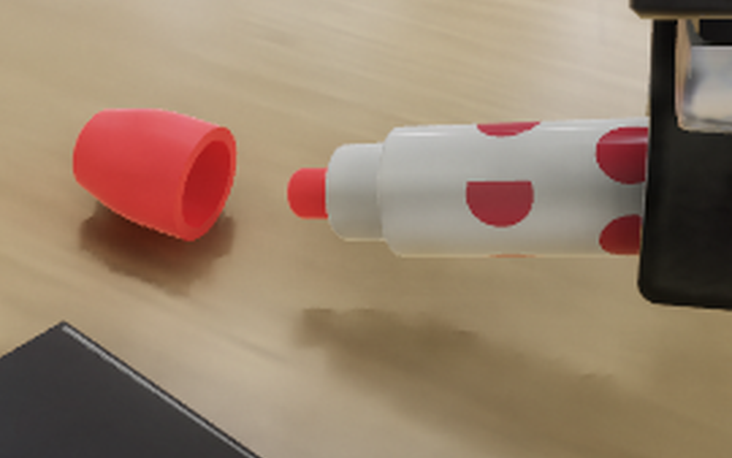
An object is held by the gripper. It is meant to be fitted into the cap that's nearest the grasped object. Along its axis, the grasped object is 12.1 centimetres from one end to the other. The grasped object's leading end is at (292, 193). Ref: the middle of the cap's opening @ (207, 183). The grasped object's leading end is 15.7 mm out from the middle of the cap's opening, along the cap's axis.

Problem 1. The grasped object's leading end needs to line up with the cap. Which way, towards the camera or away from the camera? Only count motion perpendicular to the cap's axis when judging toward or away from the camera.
away

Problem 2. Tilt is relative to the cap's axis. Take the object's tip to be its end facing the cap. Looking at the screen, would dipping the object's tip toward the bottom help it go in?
No

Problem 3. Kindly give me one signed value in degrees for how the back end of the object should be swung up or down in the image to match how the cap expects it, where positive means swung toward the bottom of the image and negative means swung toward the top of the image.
+17°

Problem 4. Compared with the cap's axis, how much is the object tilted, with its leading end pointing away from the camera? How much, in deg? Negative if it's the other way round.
6

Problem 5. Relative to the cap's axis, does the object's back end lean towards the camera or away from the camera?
towards

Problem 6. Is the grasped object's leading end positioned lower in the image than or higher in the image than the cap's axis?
higher

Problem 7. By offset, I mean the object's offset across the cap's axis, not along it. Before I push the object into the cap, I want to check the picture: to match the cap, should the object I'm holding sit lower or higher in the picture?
lower

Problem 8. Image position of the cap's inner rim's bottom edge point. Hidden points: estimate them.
(192, 227)

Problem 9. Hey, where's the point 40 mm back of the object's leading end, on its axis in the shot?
(589, 187)

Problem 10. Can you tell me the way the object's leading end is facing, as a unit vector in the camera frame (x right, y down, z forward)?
[-0.96, 0.03, 0.28]

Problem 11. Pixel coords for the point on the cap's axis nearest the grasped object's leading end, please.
(304, 215)

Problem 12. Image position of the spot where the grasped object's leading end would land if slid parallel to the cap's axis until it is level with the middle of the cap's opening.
(191, 161)
